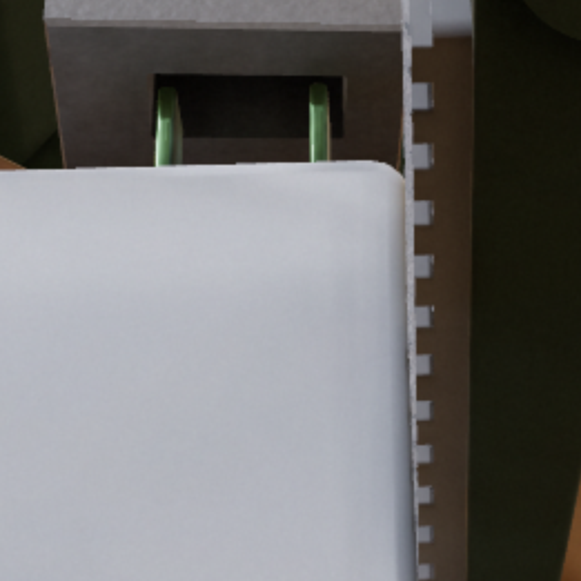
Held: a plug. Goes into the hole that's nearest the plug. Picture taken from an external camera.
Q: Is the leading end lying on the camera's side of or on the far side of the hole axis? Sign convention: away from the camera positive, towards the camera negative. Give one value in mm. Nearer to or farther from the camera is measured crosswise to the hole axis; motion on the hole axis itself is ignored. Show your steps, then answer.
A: Leading end at [245, 106], hole at [248, 107]
Gap along the axis ≈ 1.9 mm
Pushed straight in, it lands at [246, 88]
Its miss has a component of 18.1 px towards the camera
Scale that way ≈ 6.97 px/mm
Offset = 18.1 / 6.97 = 2.6 mm
So: -2.6
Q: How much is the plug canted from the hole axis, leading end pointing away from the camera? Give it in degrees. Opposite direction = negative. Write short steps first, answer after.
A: Leading end at [245, 106]
30 mm back along its center line: [238, 415]
If it were straight, that would be at [240, 413]
The difference has a component of 2.3 px away from the camera
At about 6.21 px/mm, that's 2.3 / 6.21 = 0.4 mm
Its tail end leans asin(0.4 / 30) = 1° that way, so its leading end points towards the camera
So: -1
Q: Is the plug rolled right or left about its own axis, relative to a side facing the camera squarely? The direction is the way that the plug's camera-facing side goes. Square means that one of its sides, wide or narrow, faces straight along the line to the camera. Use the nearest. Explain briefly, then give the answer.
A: Across its leading end, its midline runs from [162, 108] to [328, 103]
Square to the camera, that would run from [161, 103] to [328, 108]
So it's rolled about 5° left
So: left
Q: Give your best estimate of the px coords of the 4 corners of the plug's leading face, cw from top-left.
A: [157, 85], [327, 81], [330, 125], [166, 129]
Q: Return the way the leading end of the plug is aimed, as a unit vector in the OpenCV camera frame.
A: [-0.08, -0.82, 0.57]
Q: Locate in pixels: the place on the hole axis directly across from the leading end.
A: [247, 124]
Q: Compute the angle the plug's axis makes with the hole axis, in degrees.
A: 1
